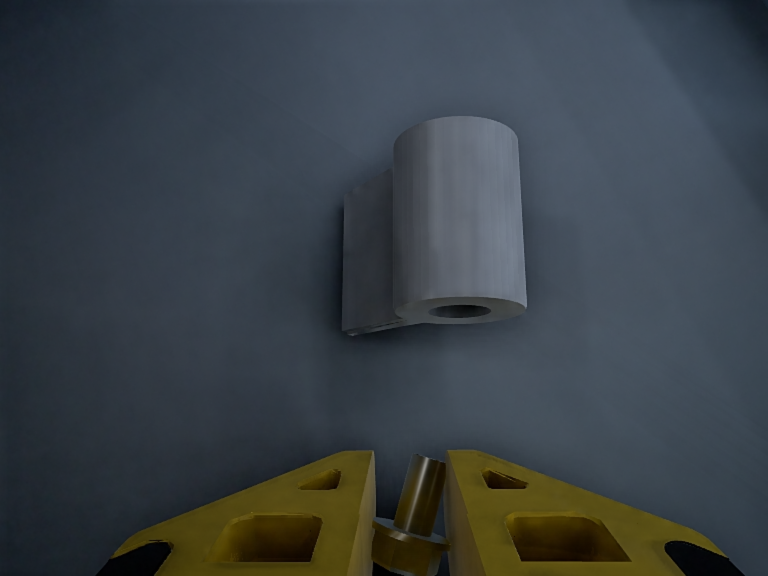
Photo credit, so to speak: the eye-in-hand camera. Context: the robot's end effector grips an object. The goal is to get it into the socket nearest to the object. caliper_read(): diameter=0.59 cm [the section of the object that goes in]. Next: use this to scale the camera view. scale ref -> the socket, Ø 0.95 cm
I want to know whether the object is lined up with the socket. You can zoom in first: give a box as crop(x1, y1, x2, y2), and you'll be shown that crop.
crop(270, 196, 650, 576)
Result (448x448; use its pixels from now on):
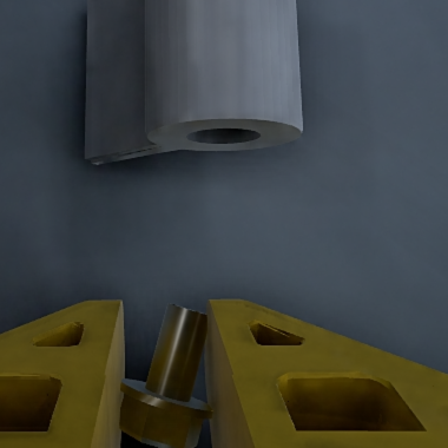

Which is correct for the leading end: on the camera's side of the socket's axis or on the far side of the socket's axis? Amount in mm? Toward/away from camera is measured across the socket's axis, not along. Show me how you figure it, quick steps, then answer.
Leading end at [189, 309], socket at [223, 136]
Gap along the axis ≈ 21.7 mm
Pushed straight in, it lands at [187, 148]
Its miss has a component of 11.3 px away from the camera
Scale that way ≈ 1.5 px/mm
Offset = 11.3 / 1.5 = 7.5 mm
Answer: Far side, 7.5 mm

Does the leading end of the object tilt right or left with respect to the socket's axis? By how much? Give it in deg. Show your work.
Leading end at [189, 309]
10 mm back along its center line: [169, 386]
If it were straight, that would be at [190, 389]
The difference has a component of 21.3 px left
At about 7.76 px/mm, that's 21.3 / 7.76 = 2.7 mm
Its back end leans asin(2.7 / 10) = 16° that way, so its leading end points right
Answer: Right, 16 degrees
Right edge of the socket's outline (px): [261, 135]
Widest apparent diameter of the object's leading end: 46 px
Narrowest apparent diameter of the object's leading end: 1 px
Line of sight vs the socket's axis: 78 degrees
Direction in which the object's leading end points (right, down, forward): [0.28, -0.93, 0.22]
